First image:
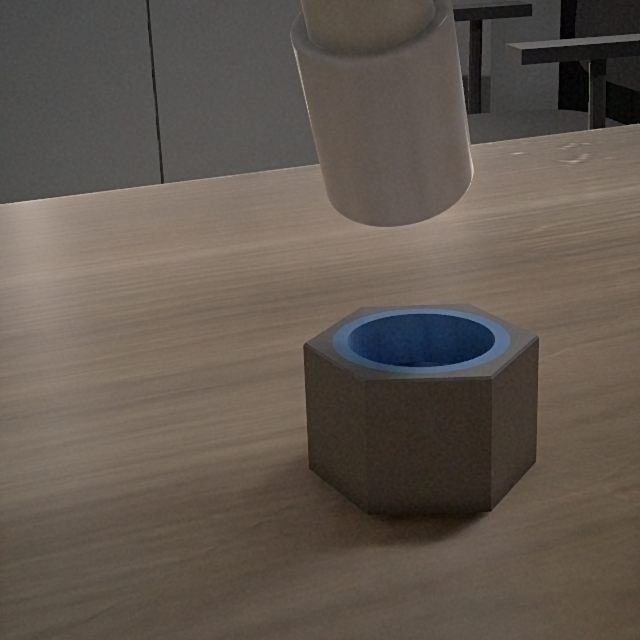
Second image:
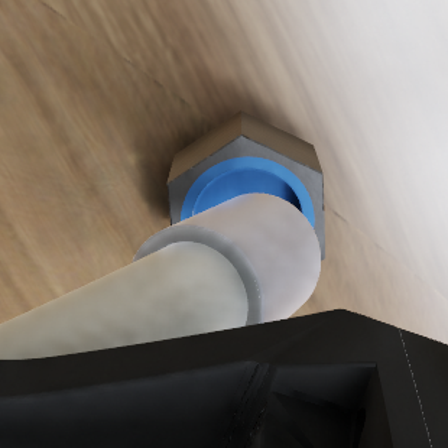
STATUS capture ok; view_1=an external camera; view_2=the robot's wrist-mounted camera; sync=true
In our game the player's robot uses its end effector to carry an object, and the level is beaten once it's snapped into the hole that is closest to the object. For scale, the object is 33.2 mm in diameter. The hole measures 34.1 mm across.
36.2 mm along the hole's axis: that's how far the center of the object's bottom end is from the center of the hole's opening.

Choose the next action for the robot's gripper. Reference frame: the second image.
Tilt the object's tail end 22 degrees to the right and 9 degrees away from the viewer, pivoting on its leading end. Shift the object 3.7 mm to the left and 4.0 mm away from the viewer. Then guide it straight in.
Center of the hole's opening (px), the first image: (420, 338)
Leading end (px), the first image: (400, 183)
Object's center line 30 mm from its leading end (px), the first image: (379, 68)
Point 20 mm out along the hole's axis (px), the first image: (419, 256)
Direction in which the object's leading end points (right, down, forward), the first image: [0.19, 0.72, 0.66]
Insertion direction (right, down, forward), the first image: [0.04, 0.94, 0.35]
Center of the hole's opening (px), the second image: (247, 222)
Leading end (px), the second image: (261, 255)
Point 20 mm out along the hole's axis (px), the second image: (247, 247)
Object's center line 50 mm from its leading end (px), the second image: (174, 312)
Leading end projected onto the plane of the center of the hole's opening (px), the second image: (259, 209)
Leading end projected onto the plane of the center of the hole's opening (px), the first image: (402, 333)
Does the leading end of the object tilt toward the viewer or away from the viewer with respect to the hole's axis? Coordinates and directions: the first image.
Away
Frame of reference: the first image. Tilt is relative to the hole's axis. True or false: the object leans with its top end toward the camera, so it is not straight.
True
